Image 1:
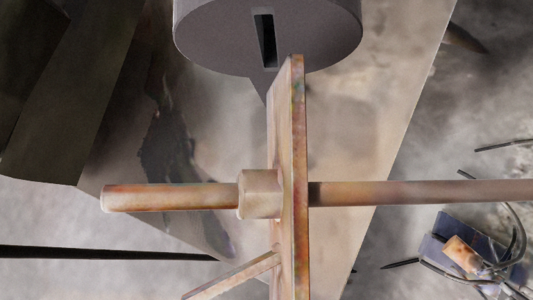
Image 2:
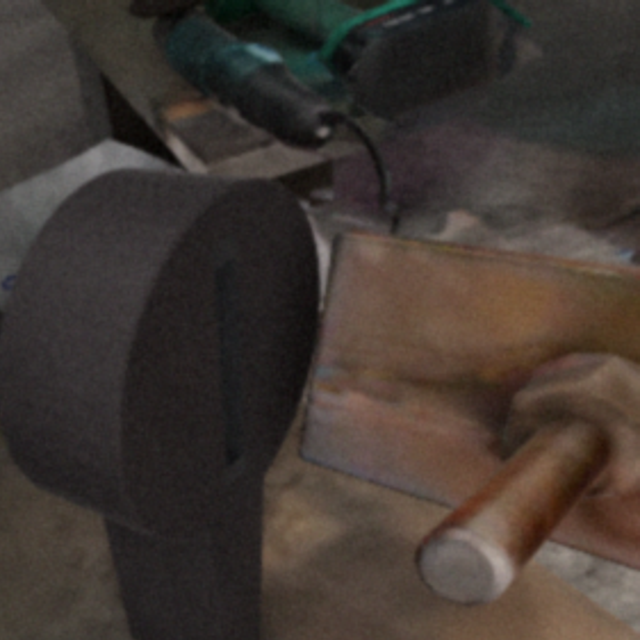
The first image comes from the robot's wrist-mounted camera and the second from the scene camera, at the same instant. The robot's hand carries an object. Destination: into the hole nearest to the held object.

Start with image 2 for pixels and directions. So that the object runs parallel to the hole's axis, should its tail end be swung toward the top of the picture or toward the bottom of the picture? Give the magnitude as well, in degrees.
Up, 1°
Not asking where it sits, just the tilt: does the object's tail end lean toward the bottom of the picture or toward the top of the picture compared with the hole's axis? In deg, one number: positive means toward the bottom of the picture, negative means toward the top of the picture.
1
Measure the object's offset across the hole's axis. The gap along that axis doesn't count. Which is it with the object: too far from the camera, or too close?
Too far from the camera, 1.9 mm.
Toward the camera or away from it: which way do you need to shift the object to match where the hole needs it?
Toward
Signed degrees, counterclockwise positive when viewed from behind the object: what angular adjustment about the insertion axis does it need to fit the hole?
+13
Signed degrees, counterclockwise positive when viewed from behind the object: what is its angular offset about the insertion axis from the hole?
-13
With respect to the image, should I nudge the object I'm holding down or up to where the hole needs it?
down
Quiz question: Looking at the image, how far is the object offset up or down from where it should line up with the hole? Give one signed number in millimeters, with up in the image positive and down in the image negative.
+8.4 mm
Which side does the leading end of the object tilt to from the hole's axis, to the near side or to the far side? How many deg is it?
Near side, 1°
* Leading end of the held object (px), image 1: (282, 75)
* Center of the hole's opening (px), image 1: (267, 44)
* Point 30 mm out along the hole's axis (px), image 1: (269, 109)
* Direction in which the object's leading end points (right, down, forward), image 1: [-0.02, -0.99, 0.15]
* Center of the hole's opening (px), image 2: (230, 368)
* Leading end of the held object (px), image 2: (319, 348)
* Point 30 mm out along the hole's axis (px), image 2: (367, 401)
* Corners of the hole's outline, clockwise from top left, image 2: (215, 269), (234, 255), (243, 453), (227, 469)
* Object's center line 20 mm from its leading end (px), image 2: (420, 372)
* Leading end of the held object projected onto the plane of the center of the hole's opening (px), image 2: (245, 332)
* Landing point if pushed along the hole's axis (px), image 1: (281, 38)
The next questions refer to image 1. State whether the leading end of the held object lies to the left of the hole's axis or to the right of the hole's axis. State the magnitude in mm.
Right, 6.1 mm
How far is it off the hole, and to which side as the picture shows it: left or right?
6.1 mm to the right
